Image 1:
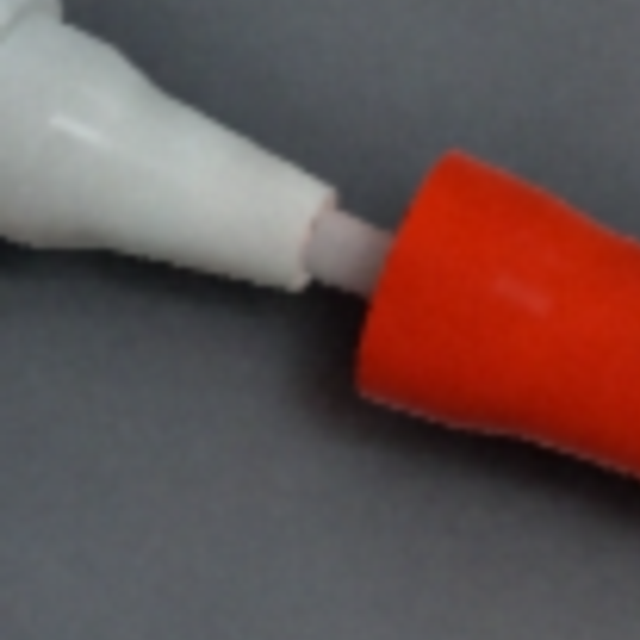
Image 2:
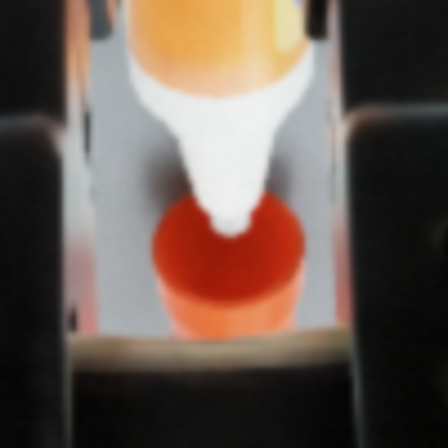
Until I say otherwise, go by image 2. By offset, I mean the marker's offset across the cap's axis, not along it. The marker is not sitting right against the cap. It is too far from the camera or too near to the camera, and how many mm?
Too far from the camera, by 2 mm.
